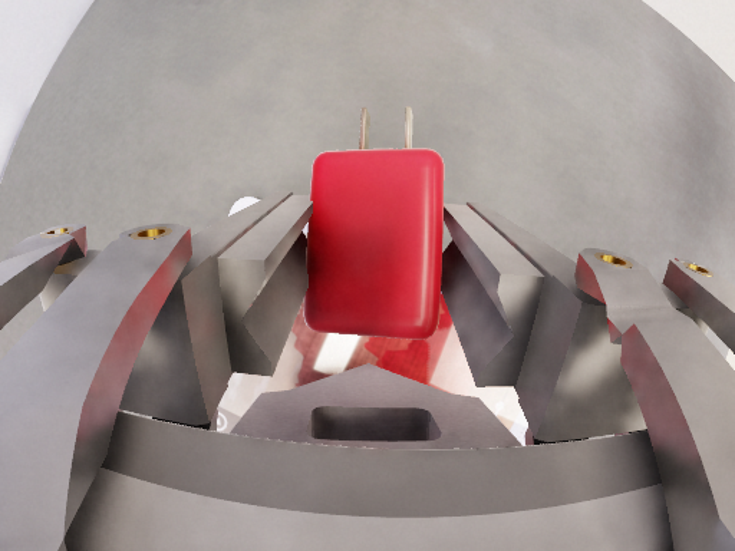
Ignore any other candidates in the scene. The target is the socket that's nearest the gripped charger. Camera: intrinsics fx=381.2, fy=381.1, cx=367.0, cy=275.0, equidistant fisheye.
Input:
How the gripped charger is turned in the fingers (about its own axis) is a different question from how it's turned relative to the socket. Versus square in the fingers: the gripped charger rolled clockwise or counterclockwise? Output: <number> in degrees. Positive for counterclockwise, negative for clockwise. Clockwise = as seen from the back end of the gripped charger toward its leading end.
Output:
-12.2
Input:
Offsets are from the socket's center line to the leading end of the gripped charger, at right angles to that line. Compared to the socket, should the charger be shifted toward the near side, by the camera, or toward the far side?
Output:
Toward the far side, 3.8 mm.
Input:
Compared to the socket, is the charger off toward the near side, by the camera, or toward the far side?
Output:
Toward the near side, 3.8 mm.
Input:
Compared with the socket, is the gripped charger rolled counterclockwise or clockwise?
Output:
Clockwise
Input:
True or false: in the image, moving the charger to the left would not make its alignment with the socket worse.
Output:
False
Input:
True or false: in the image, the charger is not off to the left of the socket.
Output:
False
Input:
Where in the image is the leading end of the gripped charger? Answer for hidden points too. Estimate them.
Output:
(373,332)
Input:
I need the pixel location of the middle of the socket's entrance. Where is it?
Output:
(372,422)
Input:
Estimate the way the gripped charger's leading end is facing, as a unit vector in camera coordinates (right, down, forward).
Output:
[-0.04, 1.00, 0.02]
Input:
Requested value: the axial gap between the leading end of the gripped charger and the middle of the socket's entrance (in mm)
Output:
28.6 mm
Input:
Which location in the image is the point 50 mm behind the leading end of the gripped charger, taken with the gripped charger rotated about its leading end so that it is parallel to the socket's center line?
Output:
(378,154)
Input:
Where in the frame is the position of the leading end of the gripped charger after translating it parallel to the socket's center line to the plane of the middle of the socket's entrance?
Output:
(370,427)
